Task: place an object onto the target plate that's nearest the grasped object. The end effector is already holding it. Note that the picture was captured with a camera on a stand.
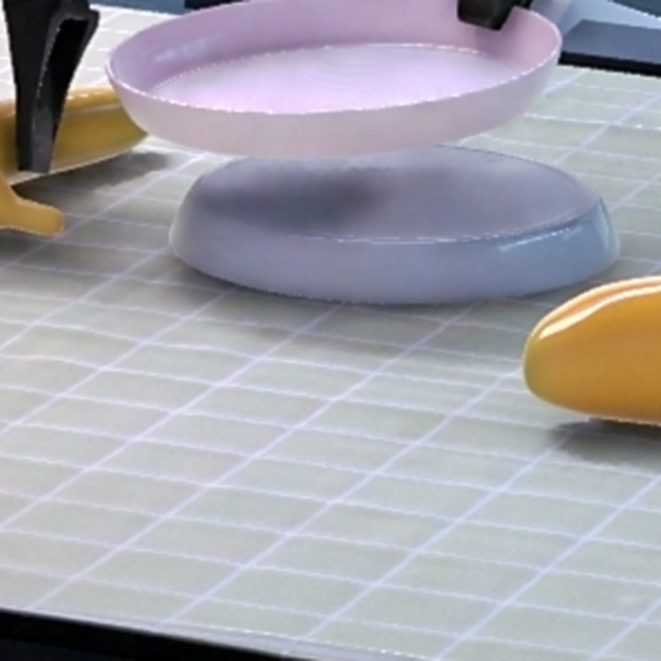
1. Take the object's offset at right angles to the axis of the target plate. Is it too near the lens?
Yes

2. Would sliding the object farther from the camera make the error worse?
No

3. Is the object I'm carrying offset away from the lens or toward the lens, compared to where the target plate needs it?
It's offset toward the lens.

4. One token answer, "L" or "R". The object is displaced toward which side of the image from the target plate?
L

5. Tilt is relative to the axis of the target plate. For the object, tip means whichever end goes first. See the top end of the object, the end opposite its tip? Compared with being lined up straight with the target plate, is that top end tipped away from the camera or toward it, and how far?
Toward the camera, 2 degrees.

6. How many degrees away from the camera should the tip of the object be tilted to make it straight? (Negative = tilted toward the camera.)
-2°

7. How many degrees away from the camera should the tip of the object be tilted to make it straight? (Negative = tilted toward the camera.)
-2°

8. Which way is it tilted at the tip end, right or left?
right
